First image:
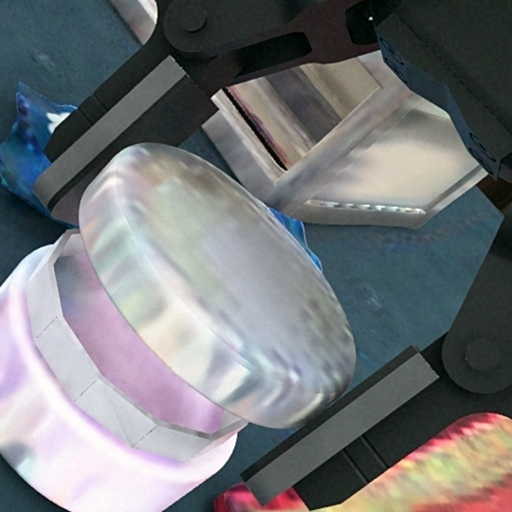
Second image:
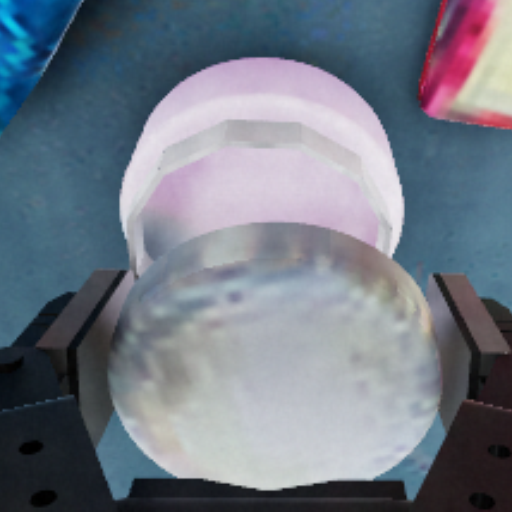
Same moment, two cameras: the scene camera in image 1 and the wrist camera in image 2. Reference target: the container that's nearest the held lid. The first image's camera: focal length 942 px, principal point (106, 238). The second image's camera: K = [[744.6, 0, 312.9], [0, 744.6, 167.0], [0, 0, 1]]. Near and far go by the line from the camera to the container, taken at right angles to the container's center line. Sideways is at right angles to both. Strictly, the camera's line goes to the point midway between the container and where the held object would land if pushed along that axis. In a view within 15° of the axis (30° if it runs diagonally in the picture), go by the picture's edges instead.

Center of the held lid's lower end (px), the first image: (205, 292)
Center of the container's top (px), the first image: (156, 324)
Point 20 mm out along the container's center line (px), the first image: (219, 264)
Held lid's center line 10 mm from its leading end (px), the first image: (241, 258)
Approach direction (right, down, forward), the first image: [-0.59, 0.63, 0.50]
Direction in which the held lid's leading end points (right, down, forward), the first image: [-0.61, 0.64, 0.46]
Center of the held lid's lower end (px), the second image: (277, 352)
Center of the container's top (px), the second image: (259, 252)
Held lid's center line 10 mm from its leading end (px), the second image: (276, 393)
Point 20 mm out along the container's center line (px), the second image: (254, 323)
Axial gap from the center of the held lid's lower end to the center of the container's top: 18.6 mm
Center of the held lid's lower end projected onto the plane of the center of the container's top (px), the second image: (279, 286)
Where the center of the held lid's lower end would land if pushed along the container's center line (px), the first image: (144, 349)

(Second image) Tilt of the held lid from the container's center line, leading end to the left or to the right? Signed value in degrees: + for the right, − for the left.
0.4

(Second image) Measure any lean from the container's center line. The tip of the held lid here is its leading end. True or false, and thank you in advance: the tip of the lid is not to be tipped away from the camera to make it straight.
True

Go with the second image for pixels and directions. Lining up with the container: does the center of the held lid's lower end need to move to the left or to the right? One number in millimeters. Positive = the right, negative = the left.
-4.4

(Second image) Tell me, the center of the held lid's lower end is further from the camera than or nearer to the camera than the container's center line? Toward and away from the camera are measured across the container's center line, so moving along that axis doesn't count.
Further

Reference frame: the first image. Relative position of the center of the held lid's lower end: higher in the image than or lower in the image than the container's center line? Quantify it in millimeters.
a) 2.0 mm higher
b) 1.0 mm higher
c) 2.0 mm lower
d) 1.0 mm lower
c
